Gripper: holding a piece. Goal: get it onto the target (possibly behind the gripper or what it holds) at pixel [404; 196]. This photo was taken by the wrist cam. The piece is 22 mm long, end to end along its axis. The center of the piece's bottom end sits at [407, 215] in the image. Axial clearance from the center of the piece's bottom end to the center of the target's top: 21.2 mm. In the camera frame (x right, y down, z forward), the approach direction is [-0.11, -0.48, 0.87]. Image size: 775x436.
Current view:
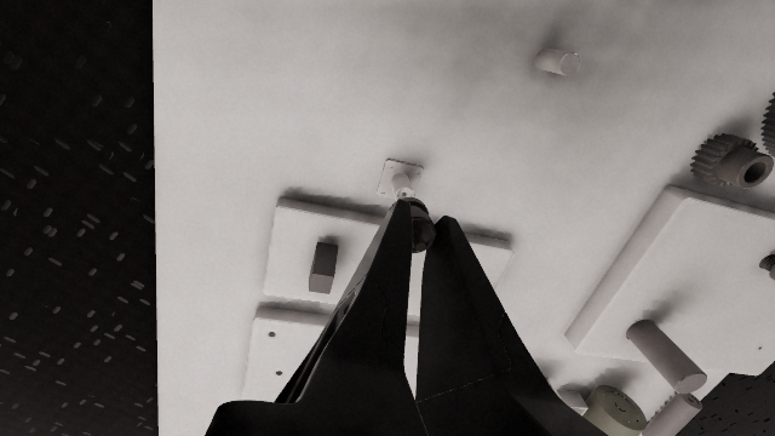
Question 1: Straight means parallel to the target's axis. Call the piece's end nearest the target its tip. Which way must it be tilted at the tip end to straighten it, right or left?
right
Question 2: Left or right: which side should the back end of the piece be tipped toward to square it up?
Left
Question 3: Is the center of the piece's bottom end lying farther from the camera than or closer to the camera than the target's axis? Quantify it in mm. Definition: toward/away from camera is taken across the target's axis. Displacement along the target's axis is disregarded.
closer, 3.2 mm
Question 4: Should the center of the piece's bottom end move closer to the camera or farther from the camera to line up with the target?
farther
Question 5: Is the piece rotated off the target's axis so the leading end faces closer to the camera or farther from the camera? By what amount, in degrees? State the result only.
farther, 2°
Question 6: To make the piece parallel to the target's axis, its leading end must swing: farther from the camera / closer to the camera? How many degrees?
closer, 2°
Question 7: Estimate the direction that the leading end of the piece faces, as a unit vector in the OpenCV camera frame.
[-0.14, -0.44, 0.89]
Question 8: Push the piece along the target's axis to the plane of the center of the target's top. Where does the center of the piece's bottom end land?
[399, 190]
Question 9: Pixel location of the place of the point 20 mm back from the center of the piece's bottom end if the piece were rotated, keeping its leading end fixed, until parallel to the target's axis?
[417, 246]
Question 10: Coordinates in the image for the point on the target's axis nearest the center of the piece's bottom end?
[413, 221]
